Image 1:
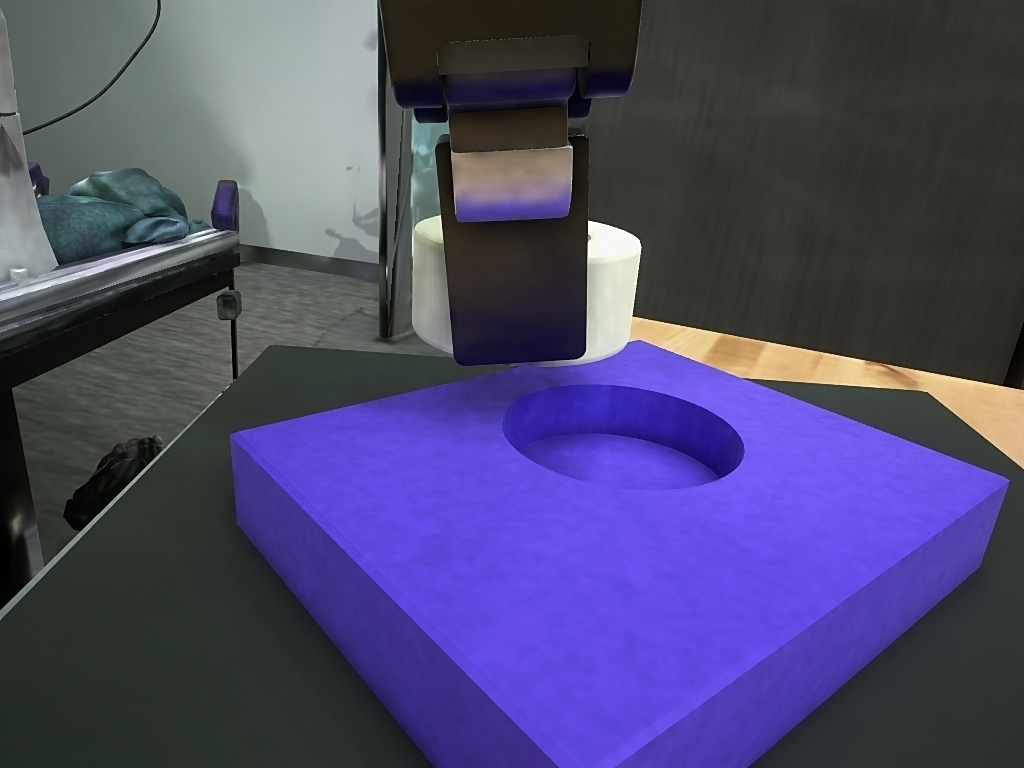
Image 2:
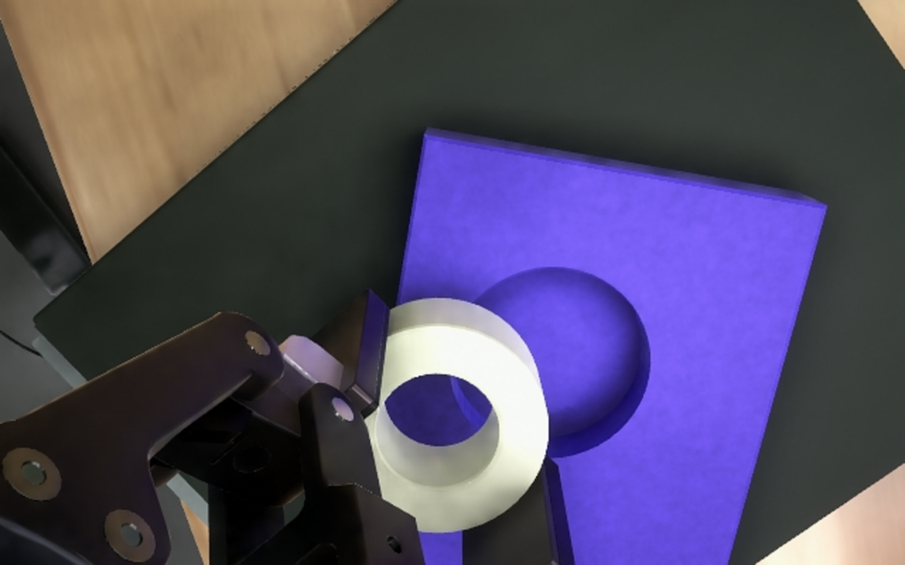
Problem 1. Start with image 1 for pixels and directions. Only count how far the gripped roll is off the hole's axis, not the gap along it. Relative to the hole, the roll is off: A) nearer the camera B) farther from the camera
B
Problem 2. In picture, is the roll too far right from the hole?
No
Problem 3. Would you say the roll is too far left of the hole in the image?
Yes
